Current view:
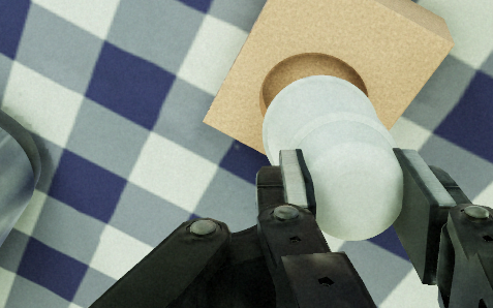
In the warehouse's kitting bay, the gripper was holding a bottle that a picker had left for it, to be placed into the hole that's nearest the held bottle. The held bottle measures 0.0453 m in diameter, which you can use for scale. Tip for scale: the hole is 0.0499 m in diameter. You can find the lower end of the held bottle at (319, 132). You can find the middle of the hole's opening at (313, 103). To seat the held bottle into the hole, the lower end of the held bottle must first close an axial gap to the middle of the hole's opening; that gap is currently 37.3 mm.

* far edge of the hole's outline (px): (307, 149)
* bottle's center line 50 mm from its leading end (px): (342, 171)
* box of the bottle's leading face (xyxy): [262, 74, 377, 187]
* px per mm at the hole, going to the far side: 1.9
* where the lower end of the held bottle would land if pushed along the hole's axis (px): (324, 90)
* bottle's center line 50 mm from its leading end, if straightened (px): (310, 211)

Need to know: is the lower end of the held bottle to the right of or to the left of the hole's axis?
right

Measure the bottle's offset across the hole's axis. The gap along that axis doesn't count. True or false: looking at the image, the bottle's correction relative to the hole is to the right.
False

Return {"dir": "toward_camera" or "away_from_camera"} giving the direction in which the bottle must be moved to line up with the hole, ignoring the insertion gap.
{"dir": "away_from_camera"}

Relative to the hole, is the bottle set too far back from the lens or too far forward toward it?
Too far forward toward the lens, 7.1 mm.

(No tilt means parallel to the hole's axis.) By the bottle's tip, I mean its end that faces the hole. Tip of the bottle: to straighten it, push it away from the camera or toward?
Toward

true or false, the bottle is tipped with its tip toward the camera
false
